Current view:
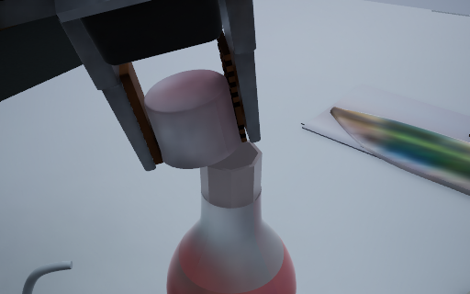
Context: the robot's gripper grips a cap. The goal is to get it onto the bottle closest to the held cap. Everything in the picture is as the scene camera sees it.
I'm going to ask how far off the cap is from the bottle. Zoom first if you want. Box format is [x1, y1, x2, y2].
[70, 30, 270, 230]
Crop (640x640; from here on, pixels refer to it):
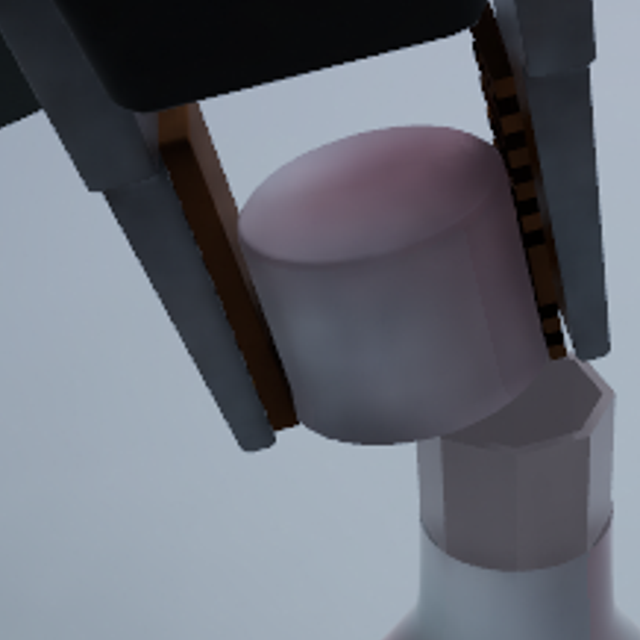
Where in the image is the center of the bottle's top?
(515,394)
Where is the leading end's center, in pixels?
(417,357)
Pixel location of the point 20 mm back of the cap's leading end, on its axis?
(374,206)
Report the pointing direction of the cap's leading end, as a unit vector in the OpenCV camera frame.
[0.19, 0.79, 0.58]
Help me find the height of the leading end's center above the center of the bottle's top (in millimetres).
8.4 mm
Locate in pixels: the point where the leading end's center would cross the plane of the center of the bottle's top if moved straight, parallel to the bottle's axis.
(420,416)
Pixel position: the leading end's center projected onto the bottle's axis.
(514,336)
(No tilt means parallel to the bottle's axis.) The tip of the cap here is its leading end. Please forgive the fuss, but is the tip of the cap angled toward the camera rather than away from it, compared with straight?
No
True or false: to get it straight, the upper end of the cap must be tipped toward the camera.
False
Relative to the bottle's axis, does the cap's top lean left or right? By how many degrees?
Left, 11°
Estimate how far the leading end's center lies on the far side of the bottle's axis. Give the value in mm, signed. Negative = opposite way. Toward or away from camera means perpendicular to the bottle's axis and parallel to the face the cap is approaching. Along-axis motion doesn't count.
-3.8
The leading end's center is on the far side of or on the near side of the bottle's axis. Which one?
Near side
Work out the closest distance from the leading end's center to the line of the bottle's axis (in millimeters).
12.0 mm
